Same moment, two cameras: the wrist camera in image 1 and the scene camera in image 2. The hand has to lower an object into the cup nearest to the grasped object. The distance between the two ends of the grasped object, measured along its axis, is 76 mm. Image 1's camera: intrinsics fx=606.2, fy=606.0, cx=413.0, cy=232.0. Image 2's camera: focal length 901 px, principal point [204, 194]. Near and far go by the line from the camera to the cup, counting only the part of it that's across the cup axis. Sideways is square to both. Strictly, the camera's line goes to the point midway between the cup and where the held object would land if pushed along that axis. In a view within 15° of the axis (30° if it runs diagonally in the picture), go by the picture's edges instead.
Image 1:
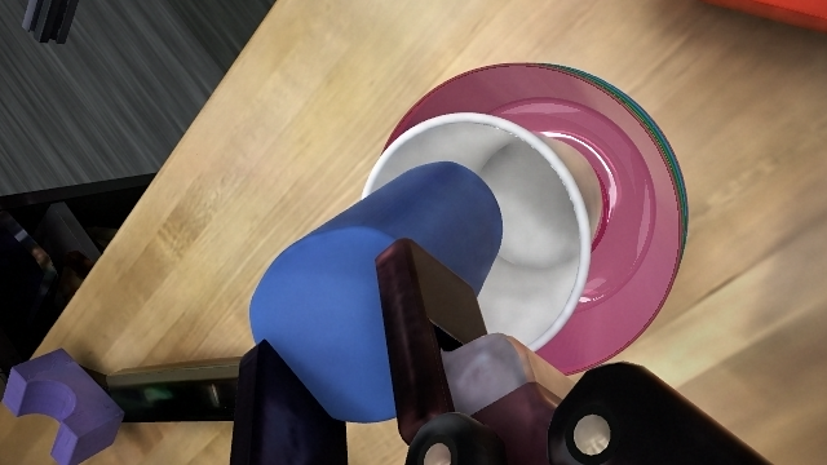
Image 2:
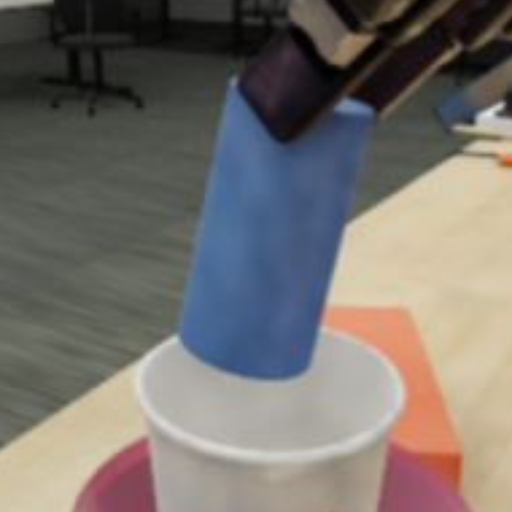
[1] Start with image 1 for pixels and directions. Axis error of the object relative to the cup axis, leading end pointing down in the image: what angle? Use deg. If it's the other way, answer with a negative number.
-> -8
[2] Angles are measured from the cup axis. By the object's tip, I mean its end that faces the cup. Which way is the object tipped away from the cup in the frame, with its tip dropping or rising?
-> rising
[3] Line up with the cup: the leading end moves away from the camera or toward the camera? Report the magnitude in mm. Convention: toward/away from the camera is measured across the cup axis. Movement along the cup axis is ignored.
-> toward, 1 mm
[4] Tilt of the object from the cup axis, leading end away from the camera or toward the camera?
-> away
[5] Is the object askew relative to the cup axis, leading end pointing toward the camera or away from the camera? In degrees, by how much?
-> away, 9 degrees
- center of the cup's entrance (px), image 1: [461, 246]
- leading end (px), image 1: [437, 225]
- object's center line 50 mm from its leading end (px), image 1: [391, 280]
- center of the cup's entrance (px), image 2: [267, 377]
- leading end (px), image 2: [243, 346]
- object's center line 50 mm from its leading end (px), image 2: [284, 184]
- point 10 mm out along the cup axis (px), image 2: [268, 345]
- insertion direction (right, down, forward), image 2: [0.00, 0.96, 0.28]
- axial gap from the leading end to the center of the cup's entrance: 7 mm
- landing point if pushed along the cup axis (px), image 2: [243, 367]
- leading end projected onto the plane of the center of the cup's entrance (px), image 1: [446, 221]
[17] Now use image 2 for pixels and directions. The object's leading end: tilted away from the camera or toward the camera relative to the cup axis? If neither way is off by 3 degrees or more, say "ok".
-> ok
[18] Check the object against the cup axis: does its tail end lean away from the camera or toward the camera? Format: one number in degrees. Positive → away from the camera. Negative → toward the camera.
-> 1
